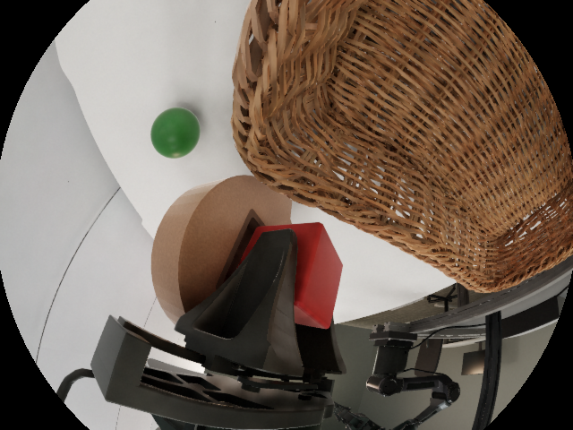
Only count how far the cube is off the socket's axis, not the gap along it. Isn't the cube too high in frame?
No
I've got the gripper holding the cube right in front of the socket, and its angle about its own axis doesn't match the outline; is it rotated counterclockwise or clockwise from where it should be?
It's rotated 4° clockwise from where it should be.
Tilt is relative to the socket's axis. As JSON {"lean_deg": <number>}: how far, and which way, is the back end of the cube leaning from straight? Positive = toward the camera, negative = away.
{"lean_deg": 5}
